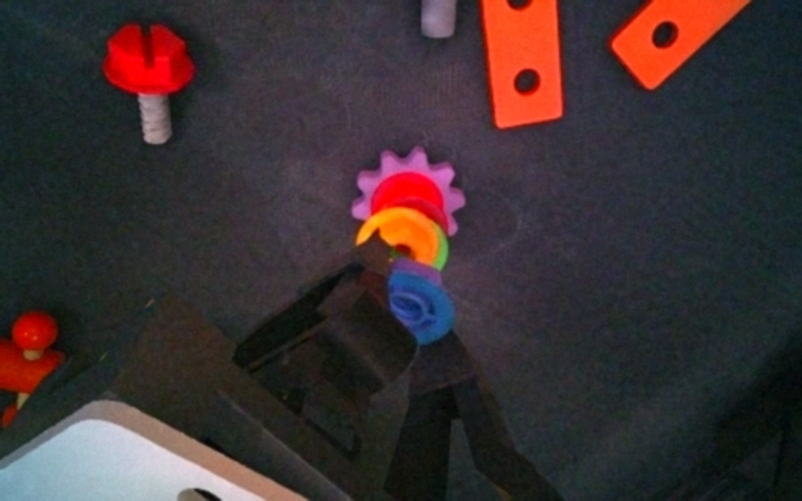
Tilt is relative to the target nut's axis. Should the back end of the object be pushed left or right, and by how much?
Right, 15°
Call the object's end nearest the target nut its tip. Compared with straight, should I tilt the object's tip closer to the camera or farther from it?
Farther from the camera.
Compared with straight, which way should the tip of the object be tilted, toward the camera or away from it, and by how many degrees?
Away from the camera, 10°
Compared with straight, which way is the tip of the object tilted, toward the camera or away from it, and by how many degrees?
Toward the camera, 10°
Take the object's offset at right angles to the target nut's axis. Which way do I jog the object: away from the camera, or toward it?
away
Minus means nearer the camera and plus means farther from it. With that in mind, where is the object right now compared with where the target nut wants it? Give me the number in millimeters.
-5 mm
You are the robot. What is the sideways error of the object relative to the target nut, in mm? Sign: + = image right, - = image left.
+2 mm
